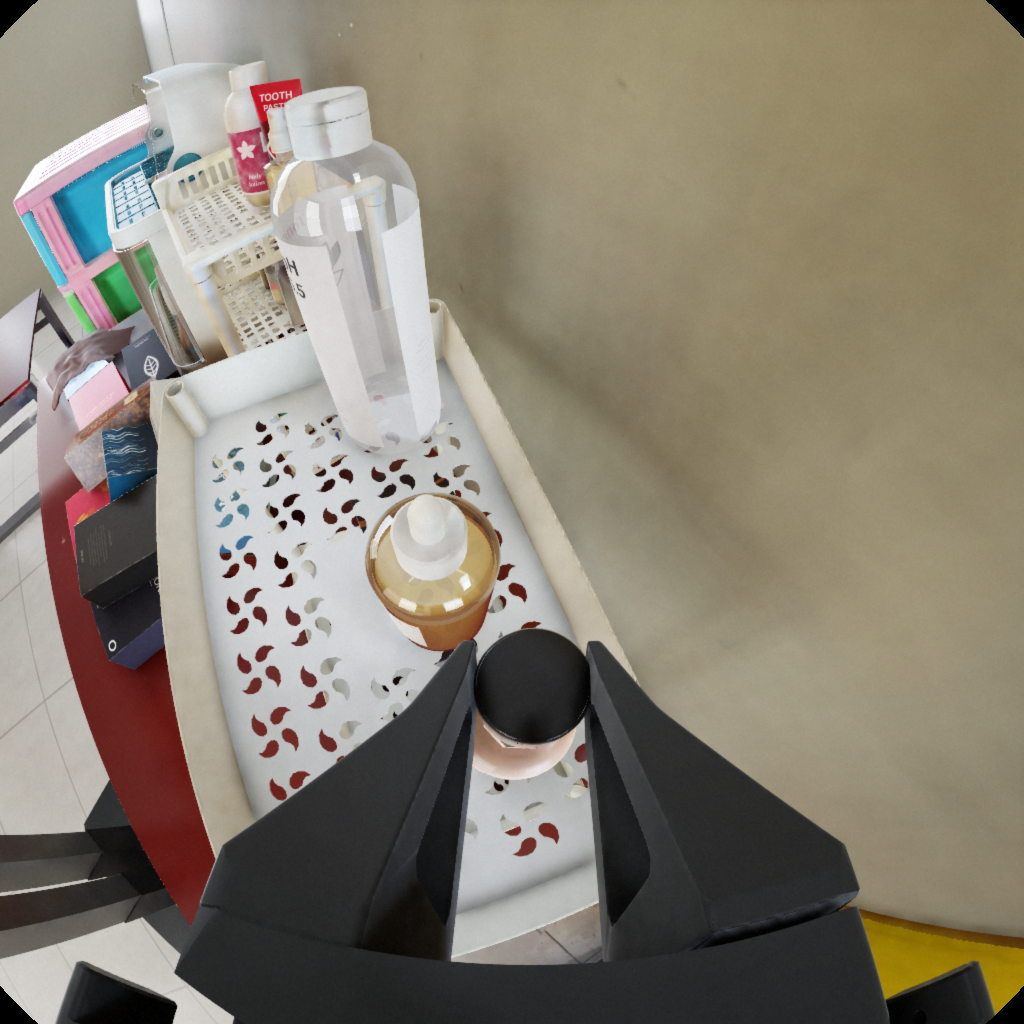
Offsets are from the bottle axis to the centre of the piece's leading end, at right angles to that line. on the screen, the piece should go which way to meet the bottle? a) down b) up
a
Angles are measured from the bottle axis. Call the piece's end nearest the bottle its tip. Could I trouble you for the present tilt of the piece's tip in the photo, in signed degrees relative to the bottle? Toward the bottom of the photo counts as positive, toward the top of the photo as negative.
+1.8°
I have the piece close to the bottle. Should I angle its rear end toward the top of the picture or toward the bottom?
Bottom
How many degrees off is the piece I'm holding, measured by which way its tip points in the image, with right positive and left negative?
5.7°
